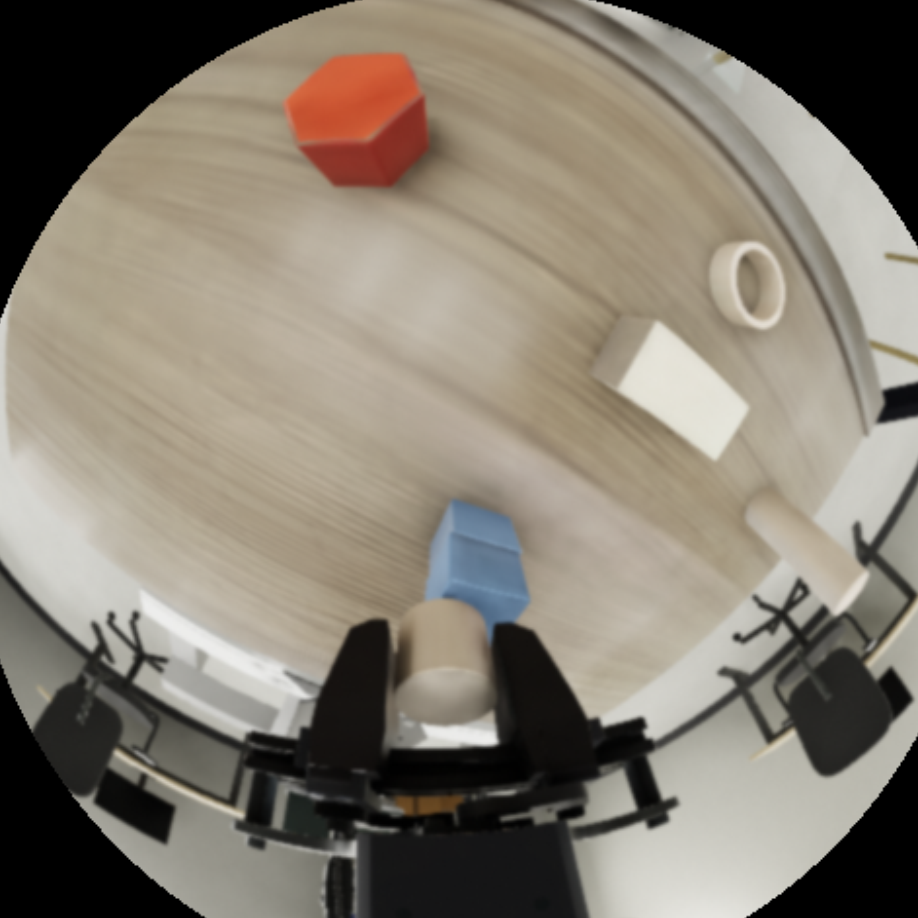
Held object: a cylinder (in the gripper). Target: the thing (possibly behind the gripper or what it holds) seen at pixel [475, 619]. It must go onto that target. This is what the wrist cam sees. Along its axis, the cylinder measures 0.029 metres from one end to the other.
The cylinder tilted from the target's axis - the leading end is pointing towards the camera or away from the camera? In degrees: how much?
away, 7.7°
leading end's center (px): (442,630)
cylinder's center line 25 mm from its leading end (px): (445,689)
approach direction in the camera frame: [-0.07, -0.48, 0.87]
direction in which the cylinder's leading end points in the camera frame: [-0.11, -0.36, 0.93]
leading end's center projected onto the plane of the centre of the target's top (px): (442,619)
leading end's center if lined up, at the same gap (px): (476,629)
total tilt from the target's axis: 8.0°
